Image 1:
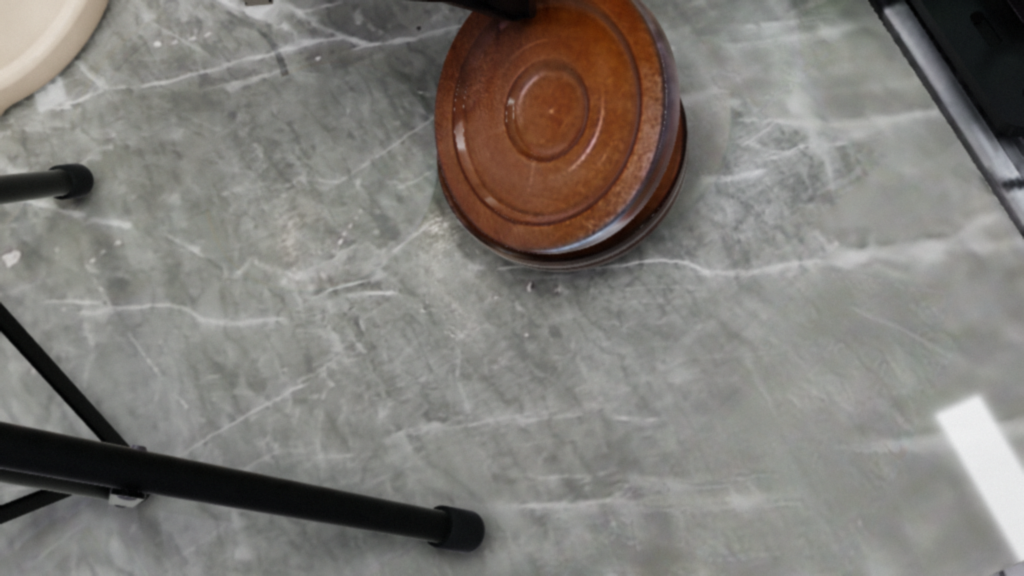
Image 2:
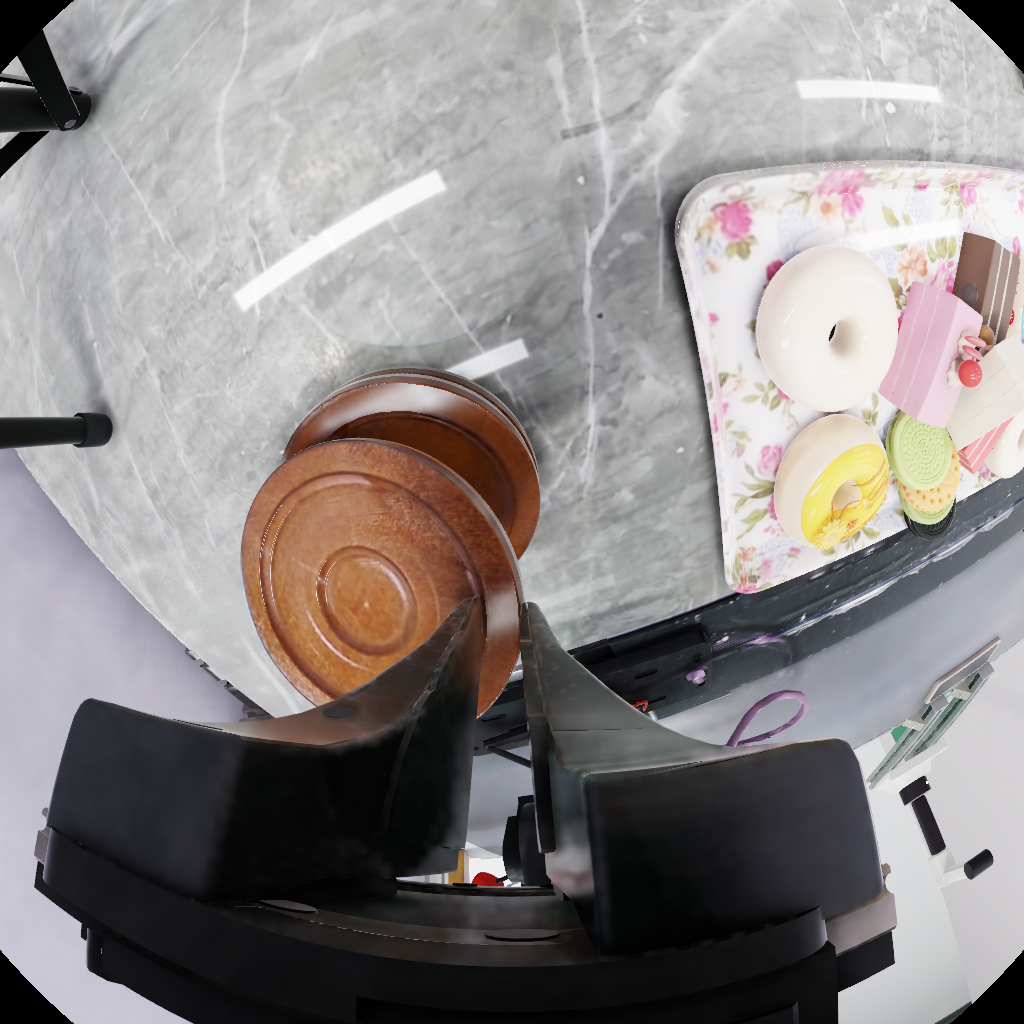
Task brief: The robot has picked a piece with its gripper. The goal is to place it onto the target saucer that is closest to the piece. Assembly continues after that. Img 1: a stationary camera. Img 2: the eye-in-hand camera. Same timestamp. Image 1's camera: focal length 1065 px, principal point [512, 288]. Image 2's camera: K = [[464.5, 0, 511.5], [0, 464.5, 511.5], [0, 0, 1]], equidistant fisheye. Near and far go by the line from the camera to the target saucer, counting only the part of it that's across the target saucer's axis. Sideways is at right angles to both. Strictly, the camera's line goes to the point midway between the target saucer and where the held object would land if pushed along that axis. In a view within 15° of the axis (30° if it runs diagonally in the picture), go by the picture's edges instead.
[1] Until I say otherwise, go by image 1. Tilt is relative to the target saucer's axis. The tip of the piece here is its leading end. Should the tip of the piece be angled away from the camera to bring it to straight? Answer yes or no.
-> no

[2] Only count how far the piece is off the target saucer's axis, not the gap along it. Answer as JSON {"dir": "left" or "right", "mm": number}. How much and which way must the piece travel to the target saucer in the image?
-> {"dir": "left", "mm": 4.4}

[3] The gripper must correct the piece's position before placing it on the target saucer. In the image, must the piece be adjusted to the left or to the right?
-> To the left

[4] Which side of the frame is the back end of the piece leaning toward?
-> Left

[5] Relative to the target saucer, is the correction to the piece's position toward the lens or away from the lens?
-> Away from the lens
